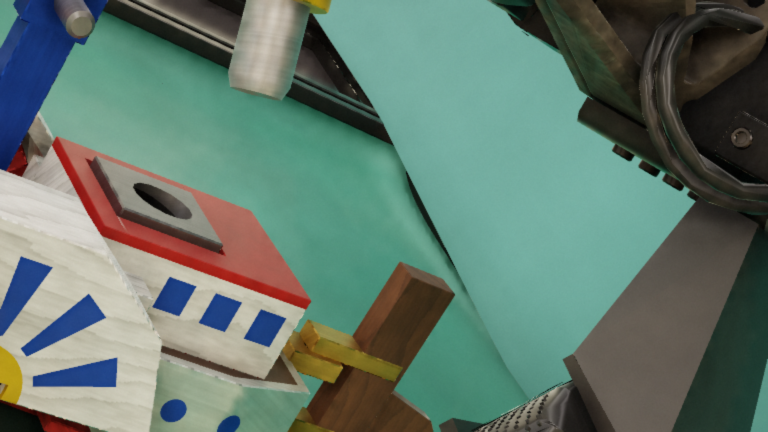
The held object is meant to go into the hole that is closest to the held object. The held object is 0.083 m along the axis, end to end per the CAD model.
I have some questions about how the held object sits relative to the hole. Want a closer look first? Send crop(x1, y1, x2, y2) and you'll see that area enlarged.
crop(10, 0, 420, 410)
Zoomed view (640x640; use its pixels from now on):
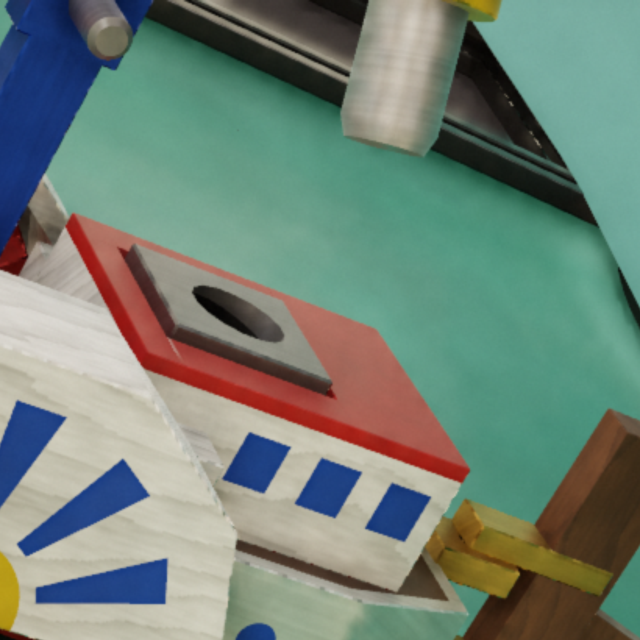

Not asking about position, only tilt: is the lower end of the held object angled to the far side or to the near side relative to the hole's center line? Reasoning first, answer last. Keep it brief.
If it were straight, the held object would be seen about 77° from end-on
It's seen about 94° from end-on
Its top leans 94 - 77 = 17° to the far side, so its lower end points to the near side
Answer: Near side

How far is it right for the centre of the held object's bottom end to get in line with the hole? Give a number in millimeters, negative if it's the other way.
-6.1

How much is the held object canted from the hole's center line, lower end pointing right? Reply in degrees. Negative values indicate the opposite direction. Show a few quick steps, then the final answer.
Lower end at [383, 146]
20 mm back along its center line: [419, 8]
If it were straight, that would be at [453, 24]
The difference has a component of 38.1 px left
At about 7.23 px/mm, that's 38.1 / 7.23 = 5.3 mm
Its top leans asin(5.3 / 20) = 15° that way, so its lower end points right
Answer: 15

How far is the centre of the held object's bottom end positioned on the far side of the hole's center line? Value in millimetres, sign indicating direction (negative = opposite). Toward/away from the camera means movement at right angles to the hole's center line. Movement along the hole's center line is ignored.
-3.5
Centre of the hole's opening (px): [238, 313]
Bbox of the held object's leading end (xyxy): [339, 134, 427, 158]
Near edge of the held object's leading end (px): [381, 142]

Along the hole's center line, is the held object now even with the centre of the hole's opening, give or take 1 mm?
No
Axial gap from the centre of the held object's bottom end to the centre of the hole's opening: 32.8 mm
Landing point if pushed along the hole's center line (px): [272, 341]
